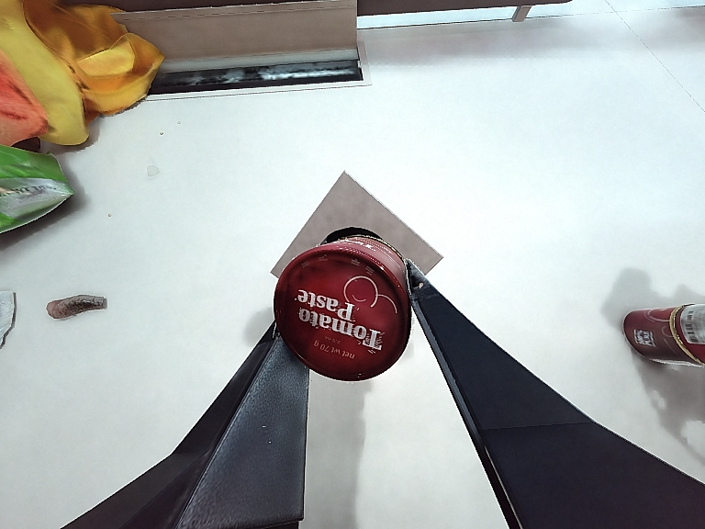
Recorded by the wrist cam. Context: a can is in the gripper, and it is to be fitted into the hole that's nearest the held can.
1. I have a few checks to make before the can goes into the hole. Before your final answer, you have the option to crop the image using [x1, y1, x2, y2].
[250, 180, 450, 380]
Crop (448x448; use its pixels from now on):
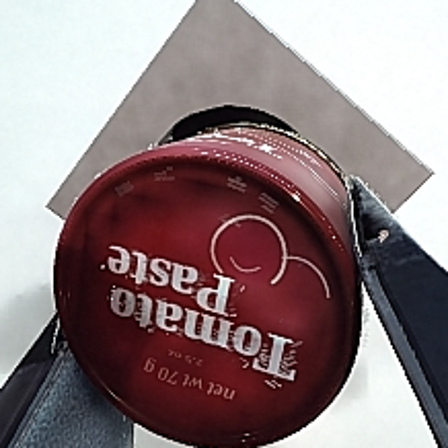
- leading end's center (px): x=246, y=238
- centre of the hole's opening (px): x=234, y=194
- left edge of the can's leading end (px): x=141, y=208
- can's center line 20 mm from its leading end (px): x=223, y=268
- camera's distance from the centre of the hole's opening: 14.8 cm
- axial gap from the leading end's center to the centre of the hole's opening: 38.8 mm
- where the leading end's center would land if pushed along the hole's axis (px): x=254, y=189
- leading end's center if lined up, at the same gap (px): x=220, y=244
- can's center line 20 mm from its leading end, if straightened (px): x=240, y=278
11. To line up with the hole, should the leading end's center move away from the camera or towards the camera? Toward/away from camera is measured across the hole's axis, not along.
away
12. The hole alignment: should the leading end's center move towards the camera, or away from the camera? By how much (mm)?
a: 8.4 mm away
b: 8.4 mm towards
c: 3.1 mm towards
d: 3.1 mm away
d
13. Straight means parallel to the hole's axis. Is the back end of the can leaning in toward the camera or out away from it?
toward
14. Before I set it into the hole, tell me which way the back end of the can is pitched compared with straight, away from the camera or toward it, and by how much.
Toward the camera by 4°
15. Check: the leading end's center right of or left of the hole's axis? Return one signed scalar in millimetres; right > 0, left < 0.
5.7
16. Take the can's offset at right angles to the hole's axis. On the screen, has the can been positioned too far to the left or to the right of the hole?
It has been positioned too far to the right.
